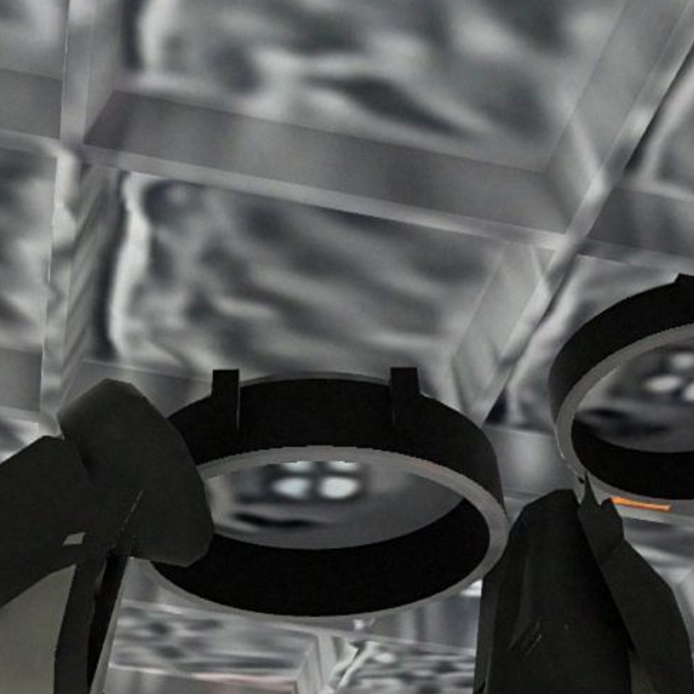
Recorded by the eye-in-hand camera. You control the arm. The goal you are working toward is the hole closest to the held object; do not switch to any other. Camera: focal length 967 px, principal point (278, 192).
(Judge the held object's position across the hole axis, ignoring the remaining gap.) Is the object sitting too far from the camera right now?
No

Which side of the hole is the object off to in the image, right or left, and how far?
Right, 5 mm

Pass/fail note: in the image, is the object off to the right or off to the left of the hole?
Off to the right

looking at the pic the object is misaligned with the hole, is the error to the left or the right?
to the right

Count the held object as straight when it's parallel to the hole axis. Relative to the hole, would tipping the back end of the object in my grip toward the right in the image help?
No

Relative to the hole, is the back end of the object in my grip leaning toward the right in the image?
Yes

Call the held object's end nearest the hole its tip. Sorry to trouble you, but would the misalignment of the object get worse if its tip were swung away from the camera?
No

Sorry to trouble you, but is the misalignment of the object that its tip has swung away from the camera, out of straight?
No

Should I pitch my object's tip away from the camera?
Yes.
